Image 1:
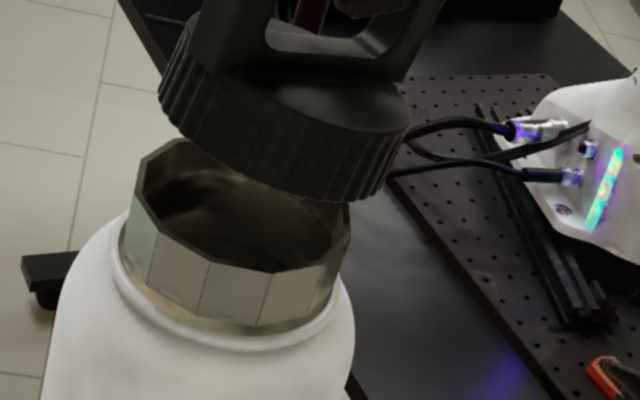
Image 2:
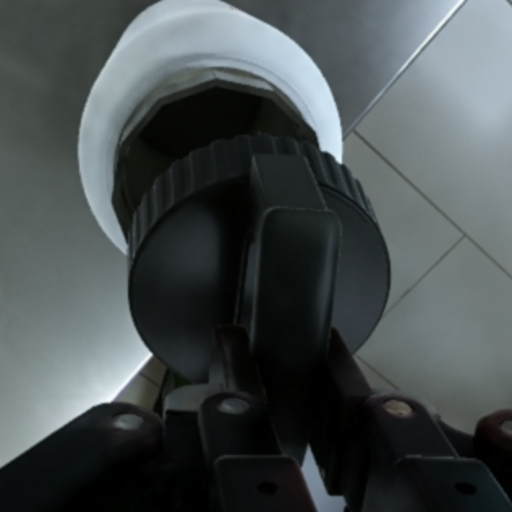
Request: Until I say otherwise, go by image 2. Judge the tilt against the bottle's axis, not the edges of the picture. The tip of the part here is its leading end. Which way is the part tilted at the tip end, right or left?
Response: Right
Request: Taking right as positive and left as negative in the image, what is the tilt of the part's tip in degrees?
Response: 3°
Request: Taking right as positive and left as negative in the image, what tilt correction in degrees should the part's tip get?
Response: -3°
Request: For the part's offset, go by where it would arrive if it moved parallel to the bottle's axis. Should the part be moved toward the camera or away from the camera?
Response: toward the camera
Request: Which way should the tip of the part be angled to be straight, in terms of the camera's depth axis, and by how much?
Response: Away from the camera, 11°
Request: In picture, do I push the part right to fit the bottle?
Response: No
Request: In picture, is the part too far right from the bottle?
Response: Yes
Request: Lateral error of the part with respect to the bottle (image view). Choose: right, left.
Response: Right
